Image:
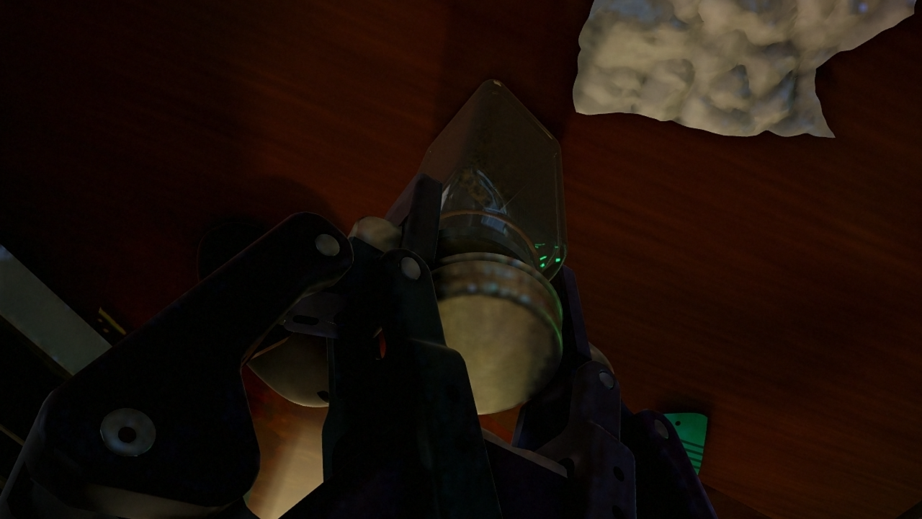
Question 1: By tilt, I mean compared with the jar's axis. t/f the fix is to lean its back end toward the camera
true

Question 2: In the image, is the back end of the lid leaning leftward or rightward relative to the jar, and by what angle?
Rightward, 4°

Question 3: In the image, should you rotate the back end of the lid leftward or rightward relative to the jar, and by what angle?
Leftward, 4°

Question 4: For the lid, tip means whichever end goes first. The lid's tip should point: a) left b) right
b

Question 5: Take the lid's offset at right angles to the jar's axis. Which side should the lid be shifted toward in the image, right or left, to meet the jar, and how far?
Left, 3.8 mm

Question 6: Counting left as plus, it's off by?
-3.8 mm

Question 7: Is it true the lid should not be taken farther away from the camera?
Yes

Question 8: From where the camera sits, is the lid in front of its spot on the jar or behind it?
behind
